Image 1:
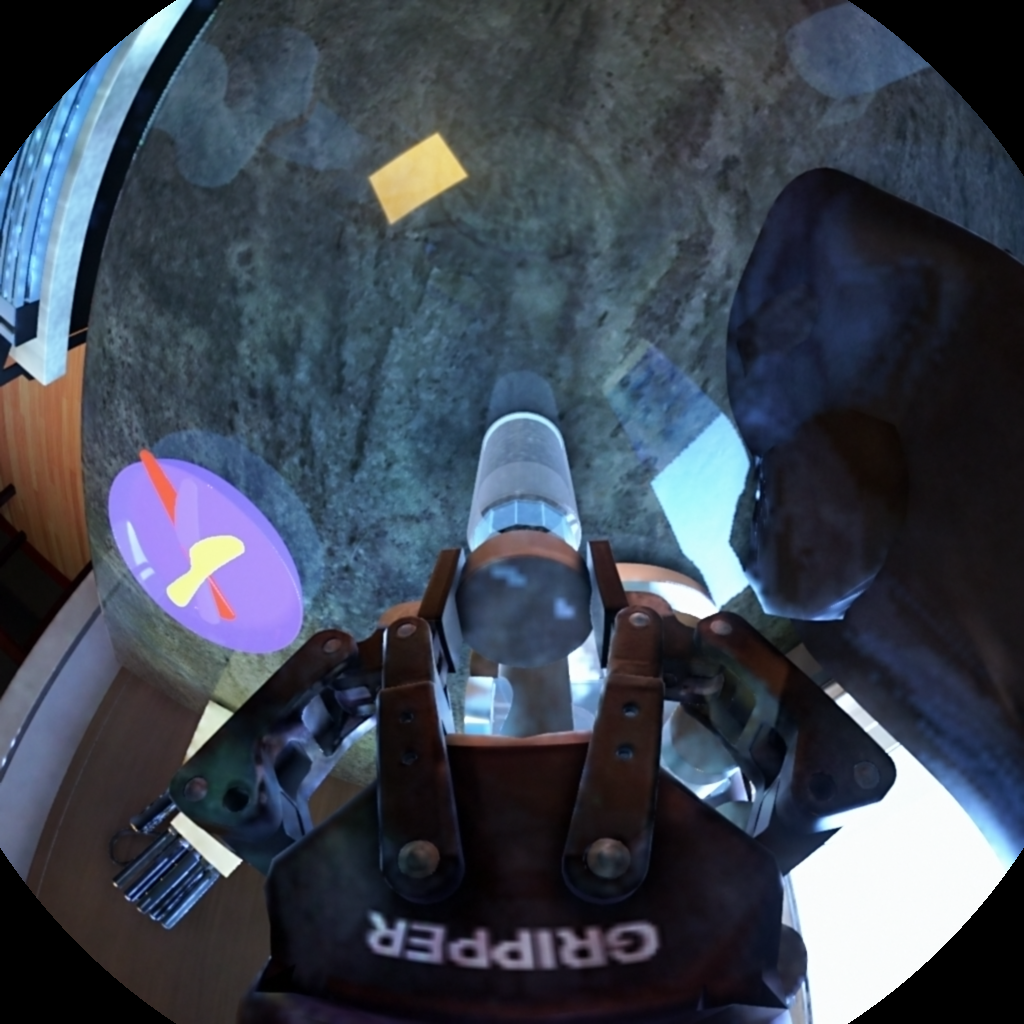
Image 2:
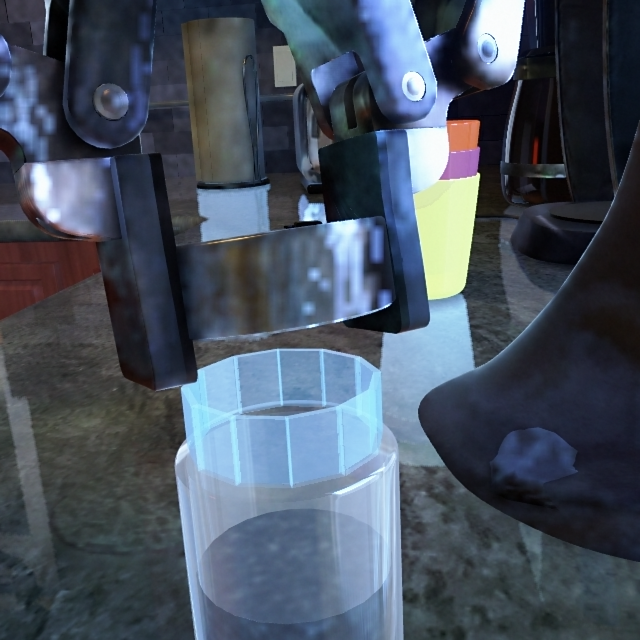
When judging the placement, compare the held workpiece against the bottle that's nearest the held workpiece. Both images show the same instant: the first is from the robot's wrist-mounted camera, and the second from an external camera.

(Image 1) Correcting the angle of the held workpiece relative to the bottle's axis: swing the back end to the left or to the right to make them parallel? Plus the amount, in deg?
0.8° right

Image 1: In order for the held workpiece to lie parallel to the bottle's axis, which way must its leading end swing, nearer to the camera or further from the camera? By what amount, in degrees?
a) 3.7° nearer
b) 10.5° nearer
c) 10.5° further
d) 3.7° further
b

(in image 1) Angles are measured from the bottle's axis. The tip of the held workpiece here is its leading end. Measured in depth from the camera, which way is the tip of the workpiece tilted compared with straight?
Away from the camera
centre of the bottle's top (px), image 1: (524, 563)
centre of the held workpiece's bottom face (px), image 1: (525, 588)
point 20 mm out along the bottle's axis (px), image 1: (524, 606)
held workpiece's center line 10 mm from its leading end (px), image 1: (524, 606)
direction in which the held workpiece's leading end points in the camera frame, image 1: [0.04, -0.41, 0.91]
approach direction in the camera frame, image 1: [0.02, -0.57, 0.82]
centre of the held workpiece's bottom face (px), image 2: (278, 317)
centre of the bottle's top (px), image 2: (281, 379)
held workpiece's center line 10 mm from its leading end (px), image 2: (270, 263)
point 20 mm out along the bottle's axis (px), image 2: (274, 274)
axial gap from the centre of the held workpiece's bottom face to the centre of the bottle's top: 12 mm
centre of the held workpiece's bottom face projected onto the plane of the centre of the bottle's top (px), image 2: (283, 379)
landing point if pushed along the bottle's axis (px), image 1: (524, 563)
